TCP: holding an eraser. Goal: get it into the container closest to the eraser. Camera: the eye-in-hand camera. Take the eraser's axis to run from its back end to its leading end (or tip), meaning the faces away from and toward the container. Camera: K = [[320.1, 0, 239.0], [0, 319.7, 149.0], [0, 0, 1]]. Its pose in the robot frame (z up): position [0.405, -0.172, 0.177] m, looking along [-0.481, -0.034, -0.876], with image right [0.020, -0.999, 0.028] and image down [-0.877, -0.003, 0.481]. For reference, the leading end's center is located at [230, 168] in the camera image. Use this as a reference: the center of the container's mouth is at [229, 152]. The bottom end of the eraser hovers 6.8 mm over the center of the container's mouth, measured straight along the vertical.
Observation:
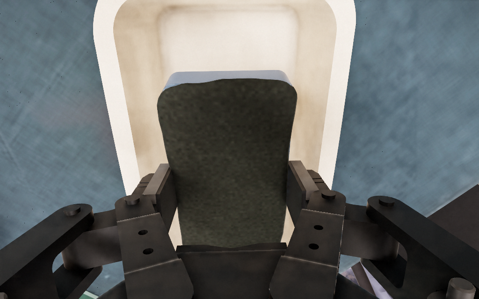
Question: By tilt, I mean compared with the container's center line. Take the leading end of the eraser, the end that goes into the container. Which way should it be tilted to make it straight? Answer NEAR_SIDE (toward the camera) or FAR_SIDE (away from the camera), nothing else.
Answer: FAR_SIDE

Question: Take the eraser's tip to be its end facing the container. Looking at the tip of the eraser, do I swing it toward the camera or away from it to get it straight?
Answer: Away

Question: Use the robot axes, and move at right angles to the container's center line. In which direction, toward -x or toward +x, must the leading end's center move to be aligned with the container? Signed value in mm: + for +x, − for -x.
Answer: 6

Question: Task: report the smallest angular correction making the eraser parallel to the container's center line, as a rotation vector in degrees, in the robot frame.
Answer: [-1, 4, 0]

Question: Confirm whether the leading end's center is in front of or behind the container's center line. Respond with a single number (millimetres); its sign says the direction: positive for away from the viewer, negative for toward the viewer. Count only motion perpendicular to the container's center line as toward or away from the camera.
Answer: 6
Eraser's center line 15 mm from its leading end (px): [231, 186]
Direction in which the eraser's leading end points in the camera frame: [-0.04, -0.55, 0.84]
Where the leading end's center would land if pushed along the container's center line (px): [230, 161]
